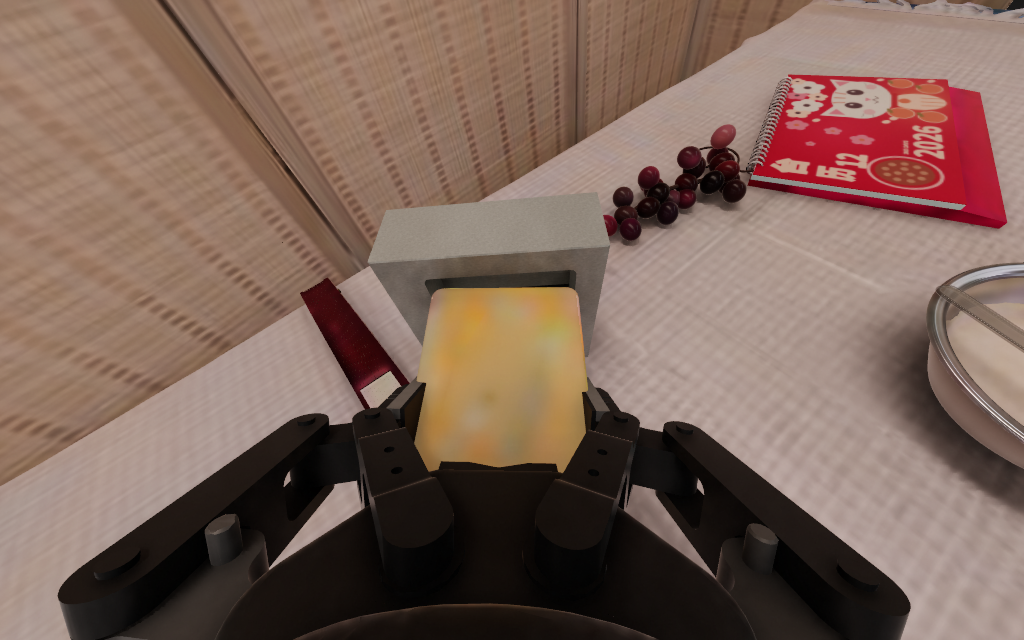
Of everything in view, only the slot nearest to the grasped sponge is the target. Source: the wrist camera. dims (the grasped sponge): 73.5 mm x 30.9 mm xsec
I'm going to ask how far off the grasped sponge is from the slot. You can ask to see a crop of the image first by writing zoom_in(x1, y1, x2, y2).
zoom_in(350, 140, 690, 480)
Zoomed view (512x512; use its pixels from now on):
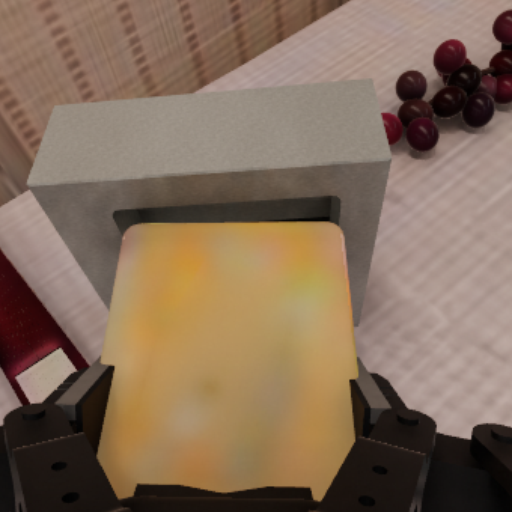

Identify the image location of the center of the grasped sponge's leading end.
[235, 245]

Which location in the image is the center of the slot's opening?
[229, 236]

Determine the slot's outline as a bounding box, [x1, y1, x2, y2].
[109, 195, 341, 269]

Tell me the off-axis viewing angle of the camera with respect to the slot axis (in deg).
51 deg

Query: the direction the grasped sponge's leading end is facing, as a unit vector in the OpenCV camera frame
[0.02, -0.86, 0.51]

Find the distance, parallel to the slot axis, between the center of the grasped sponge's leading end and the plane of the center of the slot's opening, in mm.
3.6 mm

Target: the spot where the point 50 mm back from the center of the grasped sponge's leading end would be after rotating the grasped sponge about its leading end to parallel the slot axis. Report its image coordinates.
[232, 376]

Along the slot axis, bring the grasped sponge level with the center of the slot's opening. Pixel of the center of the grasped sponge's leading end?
[235, 237]

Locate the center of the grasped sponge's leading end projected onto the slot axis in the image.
[229, 244]

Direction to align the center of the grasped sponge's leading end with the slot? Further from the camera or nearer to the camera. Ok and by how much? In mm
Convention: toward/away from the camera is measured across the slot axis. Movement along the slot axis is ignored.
nearer, 0.6 mm

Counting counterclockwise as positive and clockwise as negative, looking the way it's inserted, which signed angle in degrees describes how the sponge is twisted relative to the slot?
-3°

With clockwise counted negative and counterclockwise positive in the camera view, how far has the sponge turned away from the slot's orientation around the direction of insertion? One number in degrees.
-3°

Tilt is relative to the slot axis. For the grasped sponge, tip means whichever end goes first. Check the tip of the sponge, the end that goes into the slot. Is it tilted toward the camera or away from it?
Toward the camera

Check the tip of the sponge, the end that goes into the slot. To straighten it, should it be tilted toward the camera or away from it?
Away from it

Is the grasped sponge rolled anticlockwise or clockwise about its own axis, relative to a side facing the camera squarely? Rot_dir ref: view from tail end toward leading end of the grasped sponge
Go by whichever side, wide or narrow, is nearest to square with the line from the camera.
anticlockwise

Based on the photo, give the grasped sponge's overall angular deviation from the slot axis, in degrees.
4 deg
